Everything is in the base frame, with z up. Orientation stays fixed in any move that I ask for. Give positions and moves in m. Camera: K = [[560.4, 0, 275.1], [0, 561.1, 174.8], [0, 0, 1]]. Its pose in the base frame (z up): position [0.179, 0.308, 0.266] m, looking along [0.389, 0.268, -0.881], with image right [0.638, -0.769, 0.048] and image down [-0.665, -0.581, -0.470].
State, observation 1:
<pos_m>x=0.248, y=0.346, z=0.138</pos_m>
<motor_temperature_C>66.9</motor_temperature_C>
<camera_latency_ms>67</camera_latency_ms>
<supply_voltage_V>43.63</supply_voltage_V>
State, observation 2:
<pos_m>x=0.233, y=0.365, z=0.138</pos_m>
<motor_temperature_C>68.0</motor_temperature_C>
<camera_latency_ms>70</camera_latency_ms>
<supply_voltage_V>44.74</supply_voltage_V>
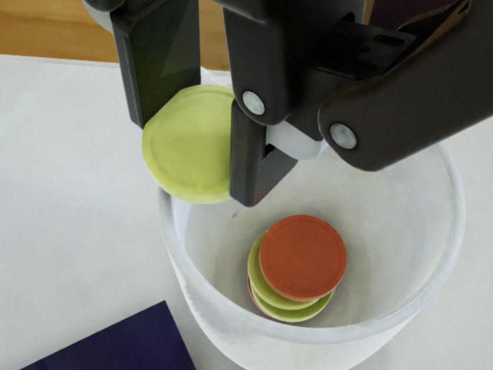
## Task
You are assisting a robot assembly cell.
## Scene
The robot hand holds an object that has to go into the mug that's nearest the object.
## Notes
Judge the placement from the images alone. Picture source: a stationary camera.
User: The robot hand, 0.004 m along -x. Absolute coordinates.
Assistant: x=0.229, y=0.365, z=0.138
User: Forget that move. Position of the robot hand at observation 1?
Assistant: x=0.248, y=0.346, z=0.138
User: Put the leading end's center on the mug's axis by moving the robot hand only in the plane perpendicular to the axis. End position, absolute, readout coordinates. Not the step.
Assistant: x=0.245, y=0.339, z=0.138
